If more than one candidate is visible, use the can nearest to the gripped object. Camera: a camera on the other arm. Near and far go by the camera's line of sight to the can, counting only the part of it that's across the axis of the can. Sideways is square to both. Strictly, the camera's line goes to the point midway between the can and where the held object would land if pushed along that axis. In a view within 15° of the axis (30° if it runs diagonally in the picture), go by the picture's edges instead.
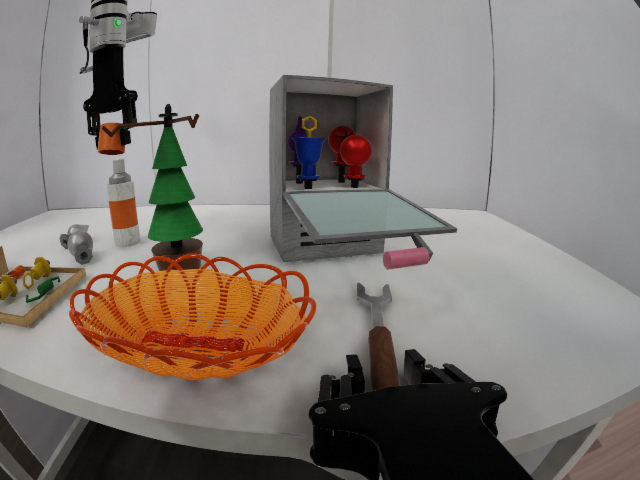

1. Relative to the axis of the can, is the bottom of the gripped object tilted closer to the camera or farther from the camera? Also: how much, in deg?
closer, 12°
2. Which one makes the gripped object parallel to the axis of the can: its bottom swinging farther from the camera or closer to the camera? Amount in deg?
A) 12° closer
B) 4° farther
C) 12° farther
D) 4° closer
C
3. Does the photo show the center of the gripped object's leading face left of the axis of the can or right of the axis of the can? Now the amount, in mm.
left, 10.7 mm
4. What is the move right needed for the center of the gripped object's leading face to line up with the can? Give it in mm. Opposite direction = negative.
10.7
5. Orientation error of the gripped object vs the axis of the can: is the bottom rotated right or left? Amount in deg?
left, 8°
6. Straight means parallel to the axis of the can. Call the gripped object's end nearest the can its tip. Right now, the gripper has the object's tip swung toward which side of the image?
Left
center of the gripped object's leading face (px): (111, 152)
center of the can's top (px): (118, 159)
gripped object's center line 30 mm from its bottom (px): (113, 132)
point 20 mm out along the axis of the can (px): (117, 146)
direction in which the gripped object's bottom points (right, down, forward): [-0.01, 1.00, 0.07]
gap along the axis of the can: 12.3 mm
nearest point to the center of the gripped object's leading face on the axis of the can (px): (118, 151)
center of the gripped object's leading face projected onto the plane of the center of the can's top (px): (111, 160)
